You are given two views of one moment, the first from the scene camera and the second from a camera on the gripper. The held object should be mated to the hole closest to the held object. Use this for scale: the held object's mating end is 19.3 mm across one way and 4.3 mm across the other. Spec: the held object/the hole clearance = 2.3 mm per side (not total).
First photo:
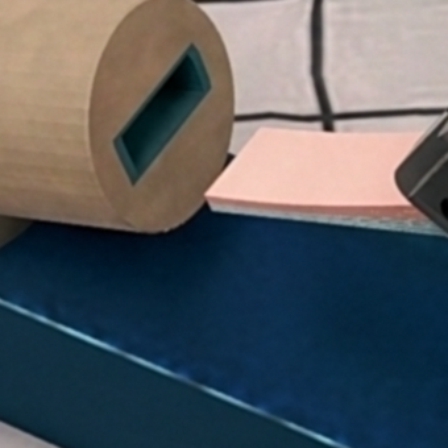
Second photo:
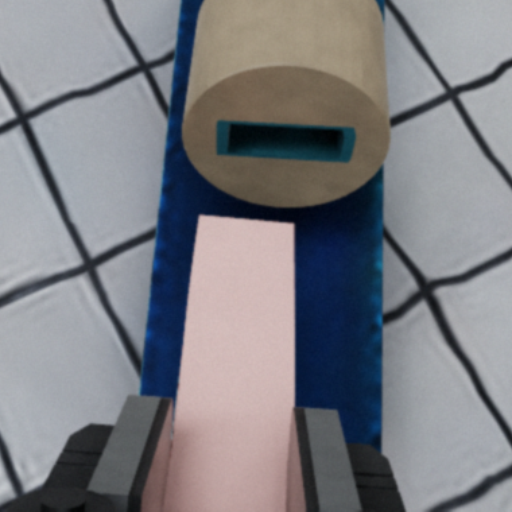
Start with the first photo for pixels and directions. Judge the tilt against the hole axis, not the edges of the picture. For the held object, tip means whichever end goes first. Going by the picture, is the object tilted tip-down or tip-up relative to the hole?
tip-down
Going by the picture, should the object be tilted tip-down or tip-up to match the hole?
tip-up
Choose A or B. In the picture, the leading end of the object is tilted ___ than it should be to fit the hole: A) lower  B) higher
A
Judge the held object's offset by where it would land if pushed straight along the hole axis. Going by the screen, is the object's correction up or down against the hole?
The correction is up on the screen.
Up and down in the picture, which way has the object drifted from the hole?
Down
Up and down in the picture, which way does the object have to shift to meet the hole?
Up
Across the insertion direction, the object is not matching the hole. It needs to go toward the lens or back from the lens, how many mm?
Back from the lens, 1 mm.
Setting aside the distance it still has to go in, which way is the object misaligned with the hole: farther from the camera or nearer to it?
Nearer
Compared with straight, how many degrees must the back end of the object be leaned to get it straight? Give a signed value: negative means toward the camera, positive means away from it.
+3°
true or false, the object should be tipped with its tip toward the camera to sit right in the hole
true
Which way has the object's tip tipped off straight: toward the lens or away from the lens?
Away from the lens, by 3°.
